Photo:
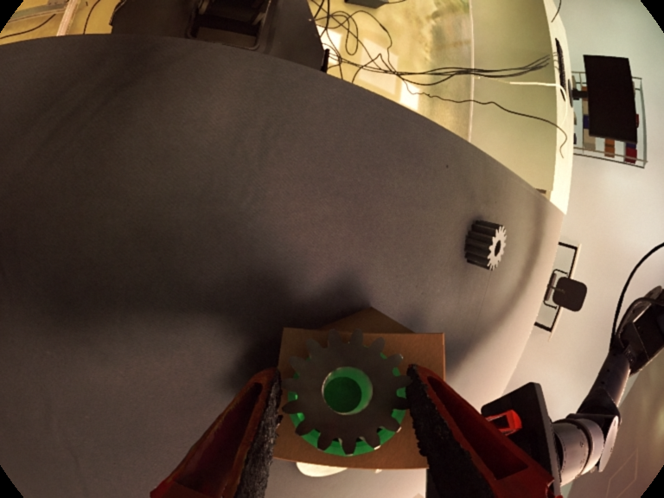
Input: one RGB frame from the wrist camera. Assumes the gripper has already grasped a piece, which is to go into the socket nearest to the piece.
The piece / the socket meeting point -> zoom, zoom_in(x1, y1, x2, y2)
zoom_in(240, 308, 430, 498)
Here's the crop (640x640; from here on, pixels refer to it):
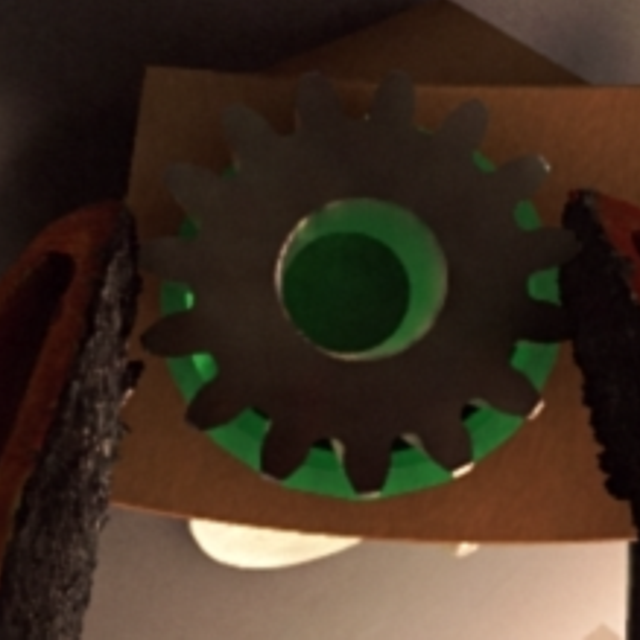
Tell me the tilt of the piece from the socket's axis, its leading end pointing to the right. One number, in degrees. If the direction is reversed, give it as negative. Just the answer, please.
-8
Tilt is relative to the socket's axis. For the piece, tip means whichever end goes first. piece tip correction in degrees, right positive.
8
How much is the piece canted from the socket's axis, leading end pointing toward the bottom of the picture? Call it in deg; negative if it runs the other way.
2
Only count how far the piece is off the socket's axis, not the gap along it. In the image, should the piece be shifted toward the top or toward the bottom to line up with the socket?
Toward the bottom
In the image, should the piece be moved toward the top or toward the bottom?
Bottom
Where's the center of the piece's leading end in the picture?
(346, 292)
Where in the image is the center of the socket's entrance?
(359, 308)
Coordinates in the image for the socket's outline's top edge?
(356, 142)
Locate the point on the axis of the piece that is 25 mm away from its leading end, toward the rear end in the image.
(362, 278)
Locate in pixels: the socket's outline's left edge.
(185, 306)
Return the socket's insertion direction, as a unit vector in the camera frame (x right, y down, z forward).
[0.11, 0.52, 0.84]
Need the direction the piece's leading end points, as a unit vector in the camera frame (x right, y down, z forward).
[-0.02, 0.55, 0.83]
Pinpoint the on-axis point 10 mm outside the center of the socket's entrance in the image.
(353, 308)
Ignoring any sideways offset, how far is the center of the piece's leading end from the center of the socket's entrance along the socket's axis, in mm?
Hard to tell when looking along the axis: probably 0 to 9 mm. A side view would help.
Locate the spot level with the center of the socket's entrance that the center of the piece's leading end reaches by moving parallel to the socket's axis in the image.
(350, 293)
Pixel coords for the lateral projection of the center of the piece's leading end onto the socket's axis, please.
(355, 308)
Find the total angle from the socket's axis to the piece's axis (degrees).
8°
